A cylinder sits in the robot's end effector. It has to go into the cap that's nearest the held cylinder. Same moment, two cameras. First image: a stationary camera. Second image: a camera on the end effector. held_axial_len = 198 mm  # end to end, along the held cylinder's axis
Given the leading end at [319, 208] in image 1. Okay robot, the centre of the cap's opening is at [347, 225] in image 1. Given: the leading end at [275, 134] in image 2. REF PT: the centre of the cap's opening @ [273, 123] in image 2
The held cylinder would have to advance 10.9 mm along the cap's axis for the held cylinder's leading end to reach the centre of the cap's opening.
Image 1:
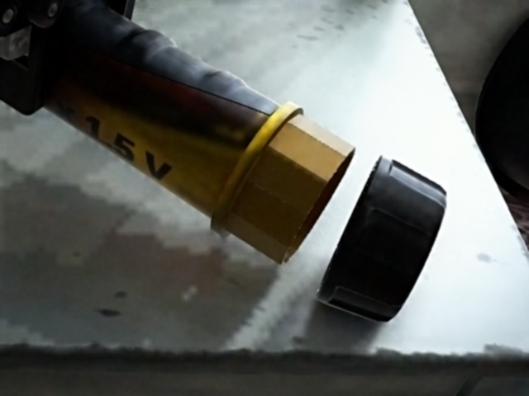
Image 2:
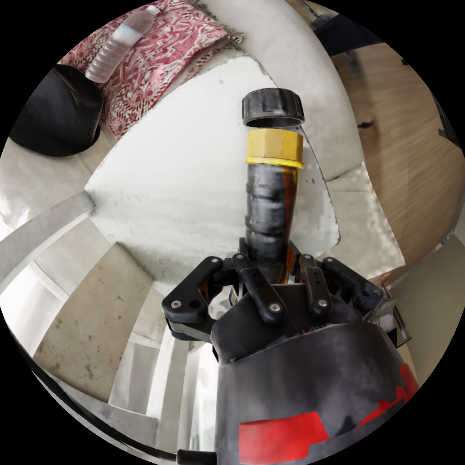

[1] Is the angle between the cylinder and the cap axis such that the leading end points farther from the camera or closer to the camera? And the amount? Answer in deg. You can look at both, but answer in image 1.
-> 3° closer
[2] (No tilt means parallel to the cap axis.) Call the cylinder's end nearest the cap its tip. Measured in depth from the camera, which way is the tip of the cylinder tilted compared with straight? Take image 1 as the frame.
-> Toward the camera
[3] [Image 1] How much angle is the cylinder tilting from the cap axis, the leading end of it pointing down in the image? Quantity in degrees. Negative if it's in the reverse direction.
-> 7
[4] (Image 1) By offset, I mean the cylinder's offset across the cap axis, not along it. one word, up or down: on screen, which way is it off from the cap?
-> up
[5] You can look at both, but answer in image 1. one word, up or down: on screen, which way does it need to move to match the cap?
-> down
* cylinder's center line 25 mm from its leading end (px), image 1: [255, 168]
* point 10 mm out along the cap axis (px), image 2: [274, 134]
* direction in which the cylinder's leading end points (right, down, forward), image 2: [0.03, -0.92, -0.38]
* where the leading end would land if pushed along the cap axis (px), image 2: [274, 122]
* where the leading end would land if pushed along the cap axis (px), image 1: [349, 221]
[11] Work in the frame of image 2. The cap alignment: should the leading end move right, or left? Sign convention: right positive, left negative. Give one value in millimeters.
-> -1
